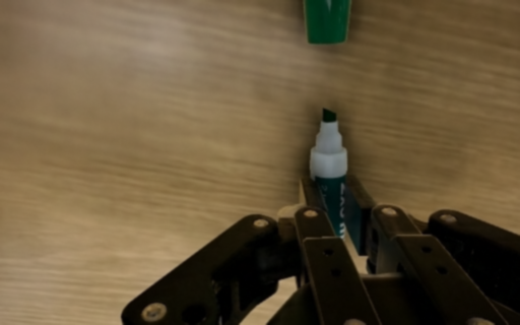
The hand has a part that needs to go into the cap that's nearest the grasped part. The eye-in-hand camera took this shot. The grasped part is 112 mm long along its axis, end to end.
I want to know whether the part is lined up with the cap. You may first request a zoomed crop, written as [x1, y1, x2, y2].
[250, 10, 410, 170]
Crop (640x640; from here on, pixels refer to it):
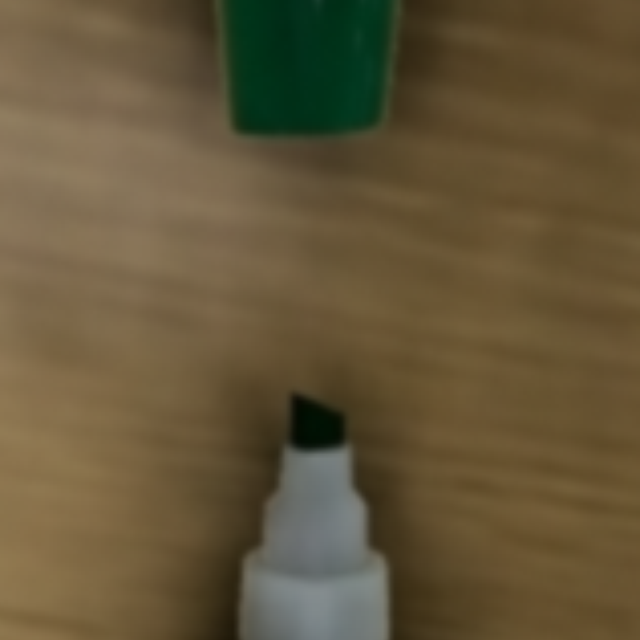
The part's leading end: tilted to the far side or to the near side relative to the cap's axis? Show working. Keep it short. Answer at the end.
Leading end at (309, 392)
20 mm back along its center line: (306, 566)
If it were straight, that would be at (307, 560)
The difference has a component of 6.5 px to the near side
At about 3.38 px/mm, that's 6.5 / 3.38 = 1.9 mm
Its tail end leans asin(1.9 / 20) = 5° that way, so its leading end points to the far side
So: far side
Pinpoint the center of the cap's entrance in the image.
(306, 127)
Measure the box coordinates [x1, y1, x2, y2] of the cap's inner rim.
[238, 119, 375, 136]
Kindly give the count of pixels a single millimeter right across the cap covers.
10.1
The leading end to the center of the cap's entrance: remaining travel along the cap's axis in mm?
27.9 mm
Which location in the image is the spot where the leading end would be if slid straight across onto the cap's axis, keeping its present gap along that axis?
(302, 399)
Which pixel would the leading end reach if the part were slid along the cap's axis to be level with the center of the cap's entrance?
(313, 124)
